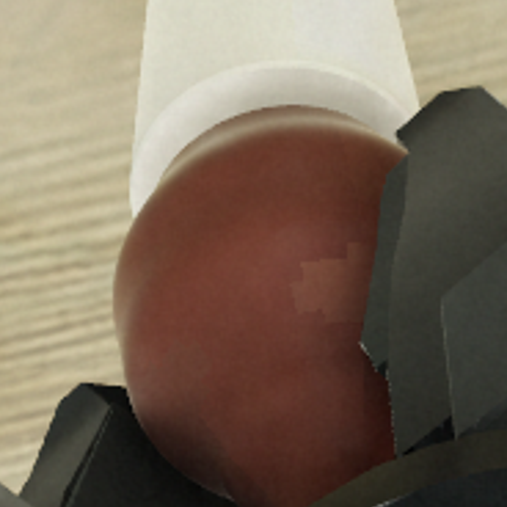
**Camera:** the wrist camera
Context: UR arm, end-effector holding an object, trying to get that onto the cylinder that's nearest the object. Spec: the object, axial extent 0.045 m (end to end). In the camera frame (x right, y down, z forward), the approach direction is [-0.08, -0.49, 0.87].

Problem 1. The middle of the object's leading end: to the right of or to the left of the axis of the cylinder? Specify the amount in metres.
left, 0.0004 m

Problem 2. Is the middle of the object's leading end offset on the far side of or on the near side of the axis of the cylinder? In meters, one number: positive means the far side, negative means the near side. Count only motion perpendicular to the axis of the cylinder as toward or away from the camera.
0.0005
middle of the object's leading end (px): [281, 218]
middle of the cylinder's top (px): [284, 198]
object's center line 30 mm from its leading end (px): [335, 454]
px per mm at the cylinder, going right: 10.4
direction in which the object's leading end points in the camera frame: [-0.17, -0.49, 0.85]
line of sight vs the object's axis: 38°
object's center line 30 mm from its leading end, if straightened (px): [298, 454]
